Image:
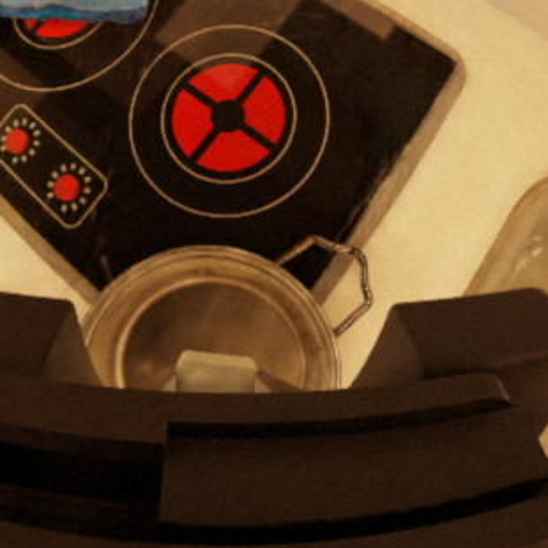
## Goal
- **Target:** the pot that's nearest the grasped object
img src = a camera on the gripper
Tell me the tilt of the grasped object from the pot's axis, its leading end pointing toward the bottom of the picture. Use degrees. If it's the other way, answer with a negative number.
-2
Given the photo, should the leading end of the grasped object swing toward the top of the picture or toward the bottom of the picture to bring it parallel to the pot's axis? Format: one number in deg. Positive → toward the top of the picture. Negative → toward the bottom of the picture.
-2
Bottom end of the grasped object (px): [214, 387]
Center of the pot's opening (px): [200, 380]
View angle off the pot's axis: 14°
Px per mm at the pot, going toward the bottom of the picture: 2.6
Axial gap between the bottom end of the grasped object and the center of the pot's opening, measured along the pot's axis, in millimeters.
Can't tell exactly from nearly end-on: probably 0 to 21 mm. A side view would help.
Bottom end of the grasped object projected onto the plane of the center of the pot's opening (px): [218, 380]
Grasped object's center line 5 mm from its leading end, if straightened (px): [212, 390]
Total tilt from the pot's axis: 7°
